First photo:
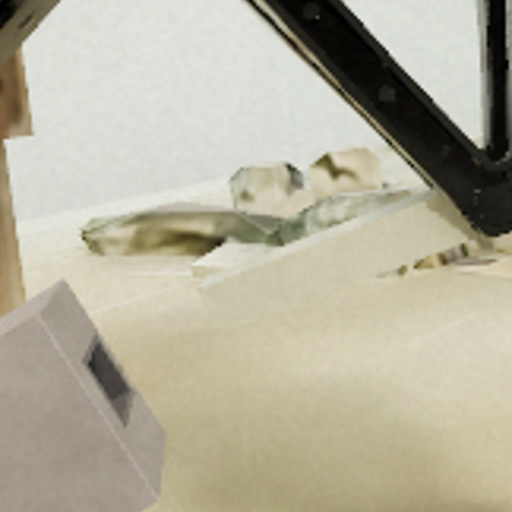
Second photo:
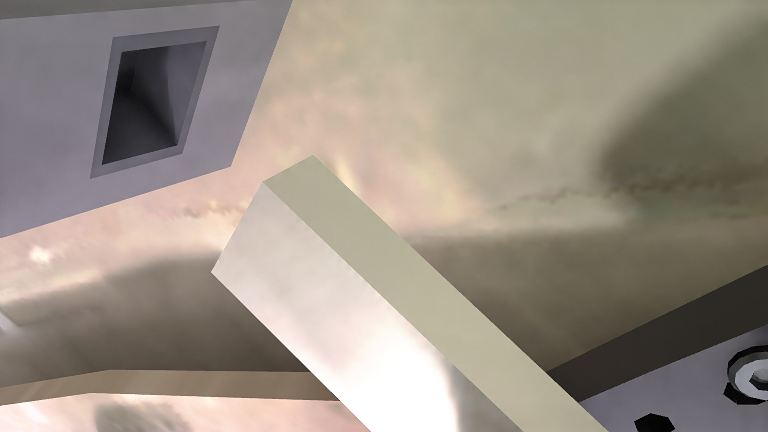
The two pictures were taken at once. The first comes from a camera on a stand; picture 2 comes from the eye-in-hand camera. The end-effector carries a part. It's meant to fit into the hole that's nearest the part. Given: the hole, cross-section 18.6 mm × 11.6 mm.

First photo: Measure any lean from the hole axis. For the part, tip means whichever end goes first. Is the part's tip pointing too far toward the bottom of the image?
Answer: No
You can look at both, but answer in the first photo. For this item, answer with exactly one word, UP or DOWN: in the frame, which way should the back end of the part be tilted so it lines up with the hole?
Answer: UP
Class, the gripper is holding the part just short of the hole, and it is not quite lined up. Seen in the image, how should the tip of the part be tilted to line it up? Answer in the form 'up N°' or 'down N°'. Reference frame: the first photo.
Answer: down 10.1°
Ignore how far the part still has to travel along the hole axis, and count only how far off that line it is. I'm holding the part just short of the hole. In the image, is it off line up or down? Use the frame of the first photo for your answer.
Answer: up
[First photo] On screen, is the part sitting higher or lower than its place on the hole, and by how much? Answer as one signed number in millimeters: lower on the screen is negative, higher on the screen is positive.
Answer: +1.9 mm
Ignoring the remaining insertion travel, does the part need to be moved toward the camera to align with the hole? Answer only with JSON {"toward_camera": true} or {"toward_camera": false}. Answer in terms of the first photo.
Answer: {"toward_camera": true}
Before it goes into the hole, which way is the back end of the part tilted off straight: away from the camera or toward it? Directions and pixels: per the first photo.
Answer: The back end is tilted 1.6° toward the camera.
